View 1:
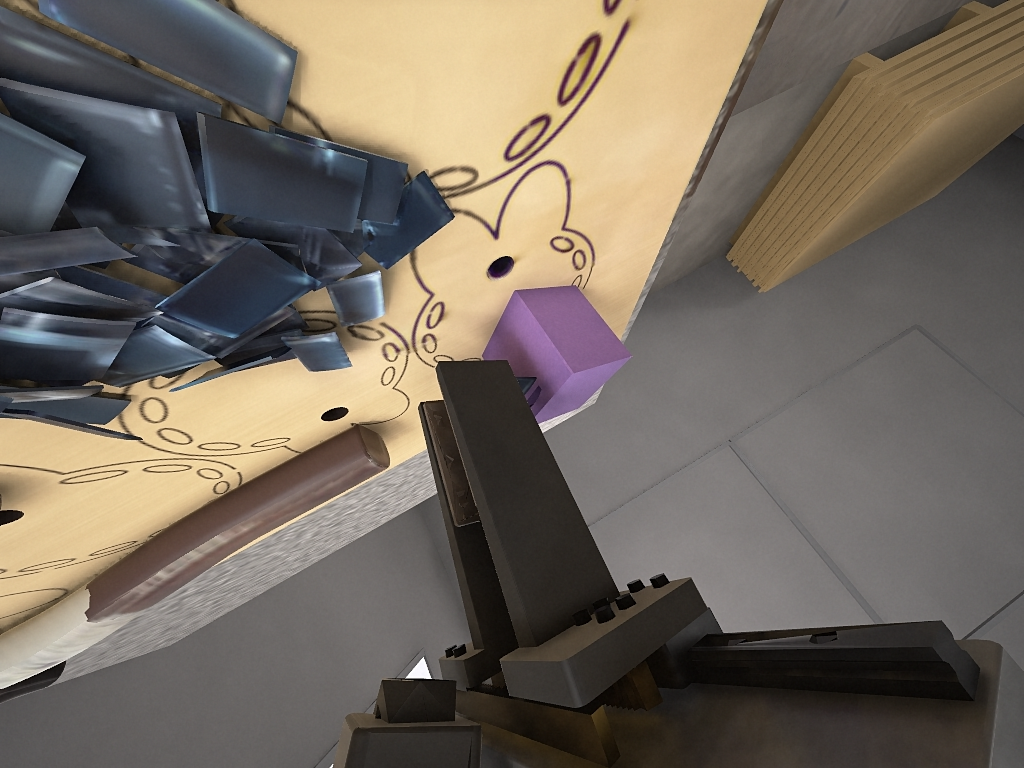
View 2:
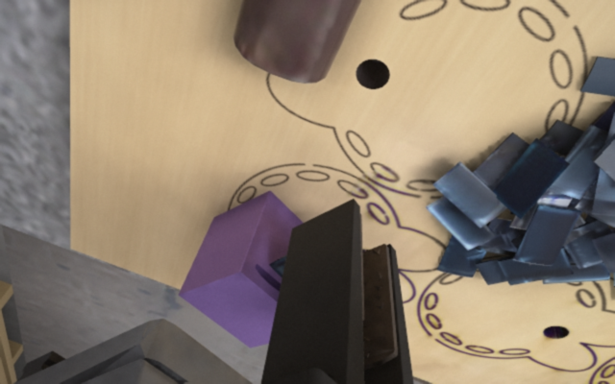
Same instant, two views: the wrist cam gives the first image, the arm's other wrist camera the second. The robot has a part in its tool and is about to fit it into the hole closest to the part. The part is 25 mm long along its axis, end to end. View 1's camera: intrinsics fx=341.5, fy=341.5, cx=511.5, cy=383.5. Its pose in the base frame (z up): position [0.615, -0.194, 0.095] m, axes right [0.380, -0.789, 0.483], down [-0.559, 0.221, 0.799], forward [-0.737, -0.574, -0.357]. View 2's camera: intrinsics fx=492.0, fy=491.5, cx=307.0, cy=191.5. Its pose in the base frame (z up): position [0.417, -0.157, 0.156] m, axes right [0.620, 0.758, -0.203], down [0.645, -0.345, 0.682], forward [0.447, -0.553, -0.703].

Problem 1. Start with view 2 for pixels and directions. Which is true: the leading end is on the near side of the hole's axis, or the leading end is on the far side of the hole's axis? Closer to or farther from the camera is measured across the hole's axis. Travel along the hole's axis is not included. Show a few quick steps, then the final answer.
View 2: leading end at (282, 277), hole at (271, 280)
View 1: leading end at (528, 389), hole at (531, 400)
Let g be the gap along the axis, d the offset away from view 2's camera, and s the offset downward in view 2
s ≈ 0.0 mm
In view 2 it looks 4.3 mm out along the axis: 0.75 g + 0.66 d = 4.3
In view 1 it looks -4.8 mm across the axis (down is positive): -0.93 d + 0.36 s = -4.8
Solving: g = 1.2 mm, d = 5.2 mm
So: far side

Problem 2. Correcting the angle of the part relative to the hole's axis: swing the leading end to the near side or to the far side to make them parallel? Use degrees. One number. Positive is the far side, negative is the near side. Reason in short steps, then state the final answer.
Leading end at (282, 277)
10 mm back along its center line: (303, 265)
If it were straight, that would be at (302, 270)
The difference has a component of 3.3 px to the far side
At about 1.66 px/mm, that's 3.3 / 1.66 = 2.0 mm
Its tail end leans asin(2.0 / 10) = 12° that way, so its leading end points to the near side
So: +12

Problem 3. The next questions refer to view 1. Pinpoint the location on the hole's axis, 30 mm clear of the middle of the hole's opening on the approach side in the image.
(468, 421)

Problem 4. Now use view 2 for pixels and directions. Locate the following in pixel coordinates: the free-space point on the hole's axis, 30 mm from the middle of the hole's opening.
(335, 259)

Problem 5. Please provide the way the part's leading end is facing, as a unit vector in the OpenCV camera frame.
[-0.80, 0.48, 0.35]

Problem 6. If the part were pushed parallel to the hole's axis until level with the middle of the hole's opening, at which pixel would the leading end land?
(280, 277)

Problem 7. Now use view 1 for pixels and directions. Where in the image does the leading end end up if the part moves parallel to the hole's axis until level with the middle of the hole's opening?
(530, 388)

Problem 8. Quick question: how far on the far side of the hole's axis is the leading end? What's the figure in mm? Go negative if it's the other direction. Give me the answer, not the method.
-1.8

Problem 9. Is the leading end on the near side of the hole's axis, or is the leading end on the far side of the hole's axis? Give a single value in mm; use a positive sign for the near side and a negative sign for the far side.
+1.8

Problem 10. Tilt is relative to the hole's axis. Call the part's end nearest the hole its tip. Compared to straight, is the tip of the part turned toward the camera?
Yes

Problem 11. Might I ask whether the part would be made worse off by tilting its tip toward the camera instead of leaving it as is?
Yes
